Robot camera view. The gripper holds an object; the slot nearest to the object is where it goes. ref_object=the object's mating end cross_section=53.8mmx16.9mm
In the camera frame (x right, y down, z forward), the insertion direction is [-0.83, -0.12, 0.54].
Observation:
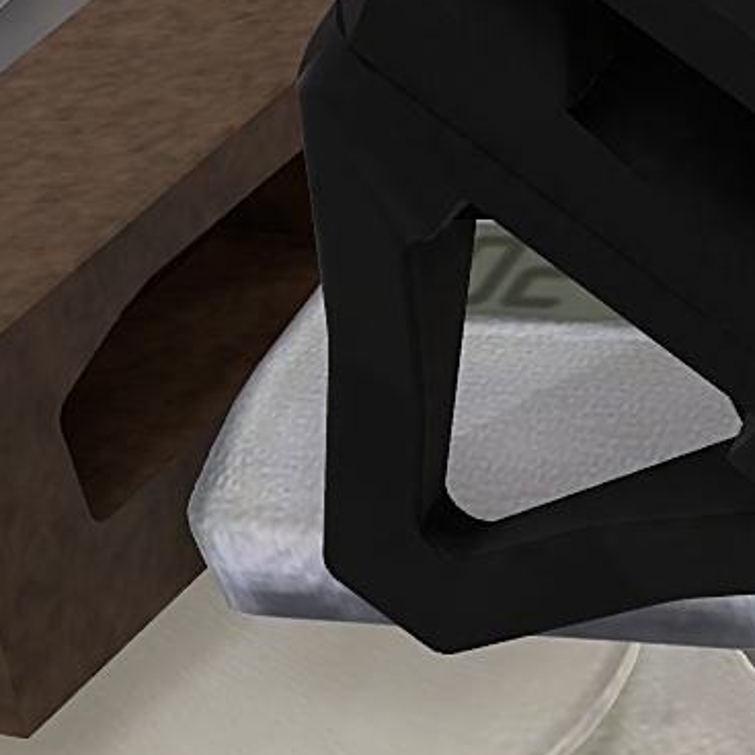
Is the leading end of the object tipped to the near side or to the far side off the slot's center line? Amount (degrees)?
2.8° to the near side
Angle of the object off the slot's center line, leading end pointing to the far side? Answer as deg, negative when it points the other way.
-2.8
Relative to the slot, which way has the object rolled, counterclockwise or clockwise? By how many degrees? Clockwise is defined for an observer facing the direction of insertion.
6.6° counterclockwise
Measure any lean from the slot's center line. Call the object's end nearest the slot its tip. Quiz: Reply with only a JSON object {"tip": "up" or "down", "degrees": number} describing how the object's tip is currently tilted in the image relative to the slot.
{"tip": "down", "degrees": 3.9}
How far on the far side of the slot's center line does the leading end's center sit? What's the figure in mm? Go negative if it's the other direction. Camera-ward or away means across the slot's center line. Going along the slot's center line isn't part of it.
+8.0
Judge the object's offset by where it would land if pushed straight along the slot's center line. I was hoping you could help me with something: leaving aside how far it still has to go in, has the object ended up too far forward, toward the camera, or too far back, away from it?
back
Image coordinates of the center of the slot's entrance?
[230, 307]
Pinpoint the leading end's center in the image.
[311, 381]
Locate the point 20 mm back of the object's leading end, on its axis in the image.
[494, 391]
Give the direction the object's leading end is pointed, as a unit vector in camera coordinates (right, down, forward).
[-0.86, -0.05, 0.50]
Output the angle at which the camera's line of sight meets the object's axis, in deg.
58.8
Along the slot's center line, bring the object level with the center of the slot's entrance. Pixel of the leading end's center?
[270, 376]
